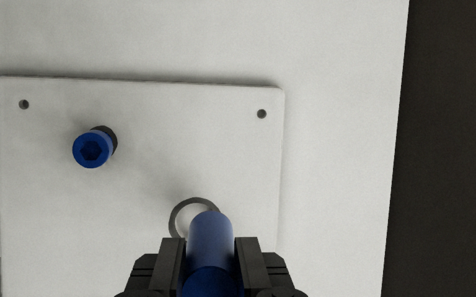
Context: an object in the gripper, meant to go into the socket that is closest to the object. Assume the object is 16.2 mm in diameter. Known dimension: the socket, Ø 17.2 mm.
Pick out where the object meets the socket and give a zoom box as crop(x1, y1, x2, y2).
crop(130, 117, 310, 297)
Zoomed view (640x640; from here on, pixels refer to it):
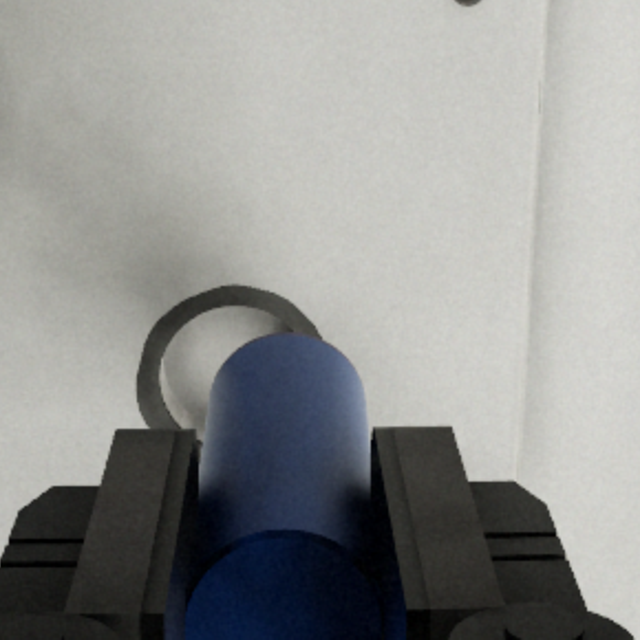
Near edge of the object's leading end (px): [290, 330]
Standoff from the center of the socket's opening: 16.2 mm

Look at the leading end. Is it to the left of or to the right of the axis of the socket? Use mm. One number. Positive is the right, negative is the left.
5.6
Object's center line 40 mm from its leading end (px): [284, 578]

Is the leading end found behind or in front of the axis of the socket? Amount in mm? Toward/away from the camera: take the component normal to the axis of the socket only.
In front, 2.7 mm

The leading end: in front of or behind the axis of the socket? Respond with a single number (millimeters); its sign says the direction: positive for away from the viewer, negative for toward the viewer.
-2.7

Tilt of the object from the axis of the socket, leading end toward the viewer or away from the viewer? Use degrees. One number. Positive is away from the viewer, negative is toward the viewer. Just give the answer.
-2

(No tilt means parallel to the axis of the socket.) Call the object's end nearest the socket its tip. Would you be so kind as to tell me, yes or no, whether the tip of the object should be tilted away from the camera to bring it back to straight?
Yes
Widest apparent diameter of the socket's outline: 154 px
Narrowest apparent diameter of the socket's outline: 145 px
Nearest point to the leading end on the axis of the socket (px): [231, 428]
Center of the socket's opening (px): [235, 379]
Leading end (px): [287, 405]
